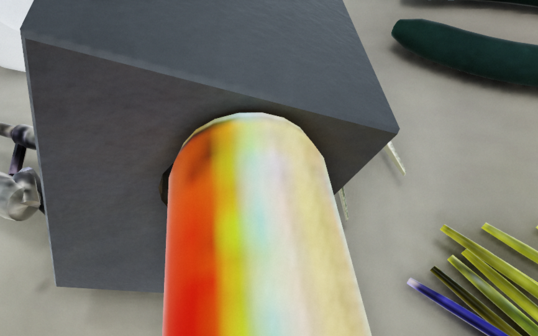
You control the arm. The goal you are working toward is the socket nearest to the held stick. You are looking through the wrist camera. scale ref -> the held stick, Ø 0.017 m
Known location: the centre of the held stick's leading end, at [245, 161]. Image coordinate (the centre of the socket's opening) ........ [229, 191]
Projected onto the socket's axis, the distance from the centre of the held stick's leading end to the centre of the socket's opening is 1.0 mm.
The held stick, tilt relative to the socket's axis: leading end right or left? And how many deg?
left, 0.4 degrees

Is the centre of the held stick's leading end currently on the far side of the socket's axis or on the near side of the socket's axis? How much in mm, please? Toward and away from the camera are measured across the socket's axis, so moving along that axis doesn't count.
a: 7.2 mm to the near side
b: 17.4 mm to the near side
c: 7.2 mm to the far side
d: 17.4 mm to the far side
a

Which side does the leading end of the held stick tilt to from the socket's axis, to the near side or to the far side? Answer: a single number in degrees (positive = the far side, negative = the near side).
-0.4
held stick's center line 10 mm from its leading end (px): [253, 239]
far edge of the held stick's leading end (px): [246, 199]
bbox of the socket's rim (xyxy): [159, 145, 298, 225]
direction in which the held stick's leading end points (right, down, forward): [-0.07, -0.83, 0.55]
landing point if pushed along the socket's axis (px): [244, 155]
